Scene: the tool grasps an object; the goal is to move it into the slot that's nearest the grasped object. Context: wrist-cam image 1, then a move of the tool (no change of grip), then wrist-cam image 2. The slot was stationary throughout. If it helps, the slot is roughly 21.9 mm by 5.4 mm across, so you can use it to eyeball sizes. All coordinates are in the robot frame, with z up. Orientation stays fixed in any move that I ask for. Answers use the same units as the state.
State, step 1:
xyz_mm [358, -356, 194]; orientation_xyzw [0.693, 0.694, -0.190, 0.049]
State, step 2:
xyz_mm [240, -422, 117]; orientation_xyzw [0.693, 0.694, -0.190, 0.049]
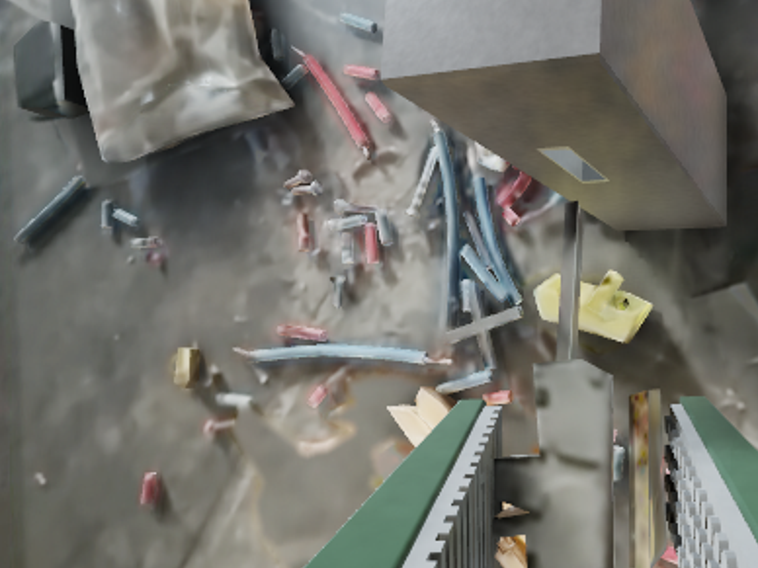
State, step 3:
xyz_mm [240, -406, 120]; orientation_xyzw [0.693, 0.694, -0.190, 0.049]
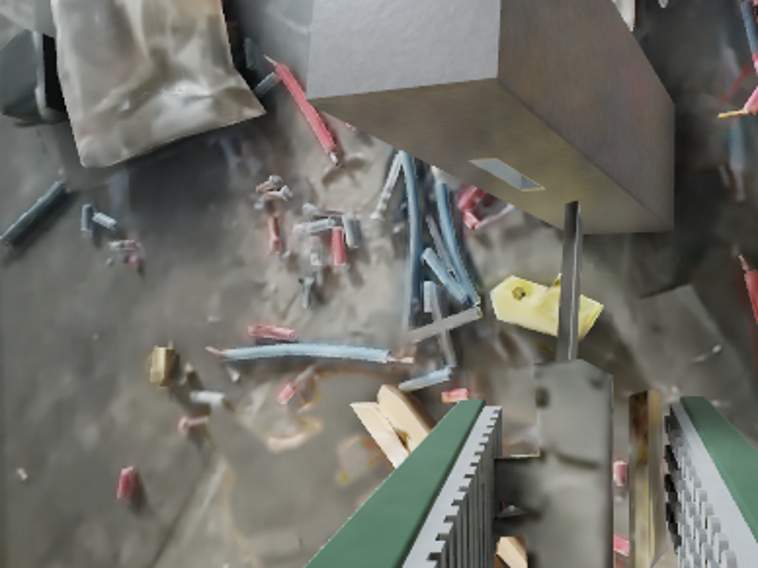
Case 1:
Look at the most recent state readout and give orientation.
[0.693, 0.694, -0.190, 0.049]

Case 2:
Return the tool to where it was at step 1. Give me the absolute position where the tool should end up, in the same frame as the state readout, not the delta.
[358, -356, 194]
